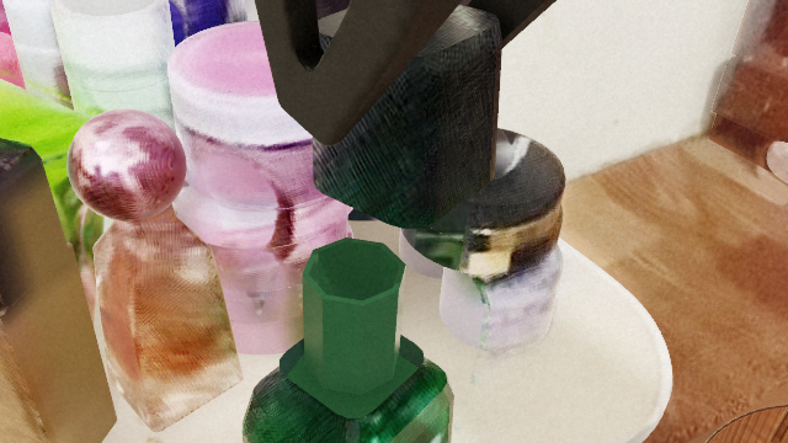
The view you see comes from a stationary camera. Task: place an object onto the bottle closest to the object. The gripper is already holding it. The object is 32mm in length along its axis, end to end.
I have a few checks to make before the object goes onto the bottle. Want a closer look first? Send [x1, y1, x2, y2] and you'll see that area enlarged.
[200, 20, 580, 400]
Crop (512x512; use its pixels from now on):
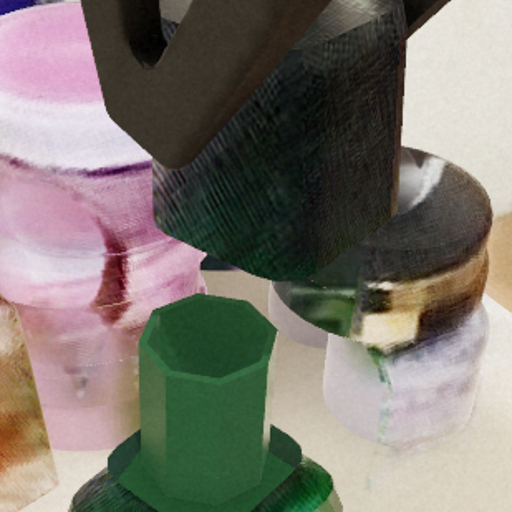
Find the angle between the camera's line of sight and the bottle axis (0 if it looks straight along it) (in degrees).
49 deg
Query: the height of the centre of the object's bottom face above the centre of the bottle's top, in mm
28.7 mm
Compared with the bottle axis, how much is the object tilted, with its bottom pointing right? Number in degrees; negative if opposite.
3
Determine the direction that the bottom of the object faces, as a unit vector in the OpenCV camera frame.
[0.00, 0.83, 0.56]
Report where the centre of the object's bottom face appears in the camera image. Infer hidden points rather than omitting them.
x=275, y=212
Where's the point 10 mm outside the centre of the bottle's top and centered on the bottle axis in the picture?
x=210, y=290
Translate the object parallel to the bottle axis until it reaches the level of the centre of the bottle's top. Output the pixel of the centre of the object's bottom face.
x=265, y=355
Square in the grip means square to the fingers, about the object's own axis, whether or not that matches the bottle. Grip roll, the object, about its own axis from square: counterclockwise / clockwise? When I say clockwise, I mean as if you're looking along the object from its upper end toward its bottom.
Counterclockwise
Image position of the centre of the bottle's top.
x=208, y=336
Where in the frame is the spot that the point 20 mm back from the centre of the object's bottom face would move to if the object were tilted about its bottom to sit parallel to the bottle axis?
x=284, y=91
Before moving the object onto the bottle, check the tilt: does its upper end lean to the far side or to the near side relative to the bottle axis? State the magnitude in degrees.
Far side, 3 deg
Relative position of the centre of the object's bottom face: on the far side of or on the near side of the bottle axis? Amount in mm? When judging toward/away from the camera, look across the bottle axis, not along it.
Near side, 4.2 mm
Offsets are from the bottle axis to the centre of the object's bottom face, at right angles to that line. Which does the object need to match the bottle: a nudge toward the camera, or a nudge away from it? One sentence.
It needs a nudge away from the camera.
